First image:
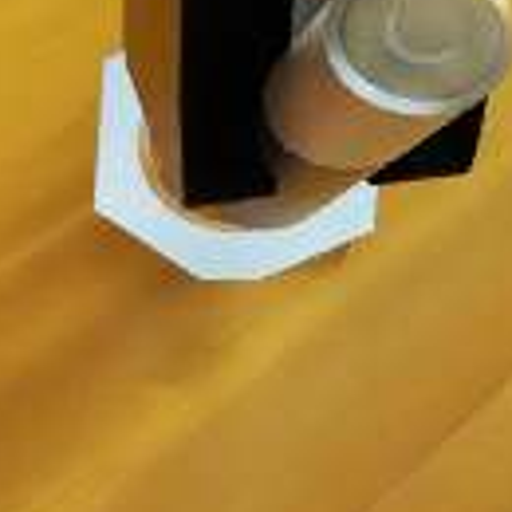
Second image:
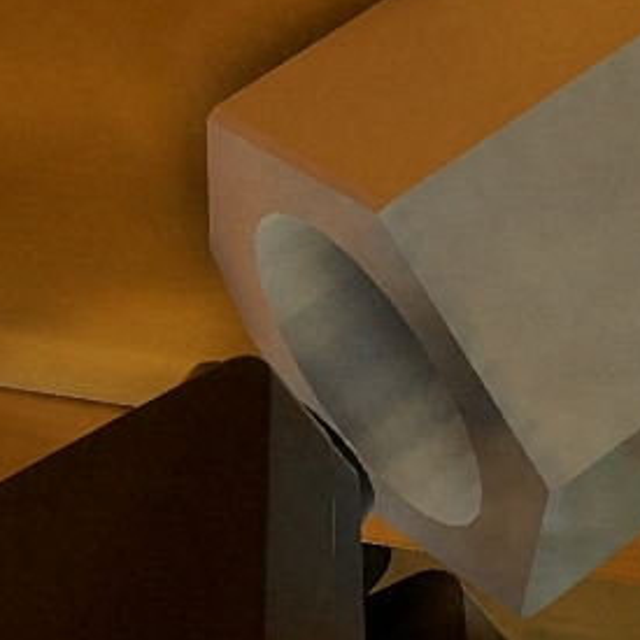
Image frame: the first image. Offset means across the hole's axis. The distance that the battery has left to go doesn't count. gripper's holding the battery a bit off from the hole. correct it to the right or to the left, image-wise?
to the left
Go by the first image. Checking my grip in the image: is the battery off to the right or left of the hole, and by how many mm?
Right, 2 mm
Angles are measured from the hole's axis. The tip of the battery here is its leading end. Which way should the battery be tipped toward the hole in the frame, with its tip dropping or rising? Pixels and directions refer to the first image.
rising
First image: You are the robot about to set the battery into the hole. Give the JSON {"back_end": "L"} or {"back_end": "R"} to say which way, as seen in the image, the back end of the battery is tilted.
{"back_end": "R"}
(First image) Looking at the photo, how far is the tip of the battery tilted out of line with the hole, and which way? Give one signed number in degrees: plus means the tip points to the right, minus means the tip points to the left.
-10°
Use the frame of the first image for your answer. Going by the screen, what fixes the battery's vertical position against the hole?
Bring it higher
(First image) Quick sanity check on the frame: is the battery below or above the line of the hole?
Below
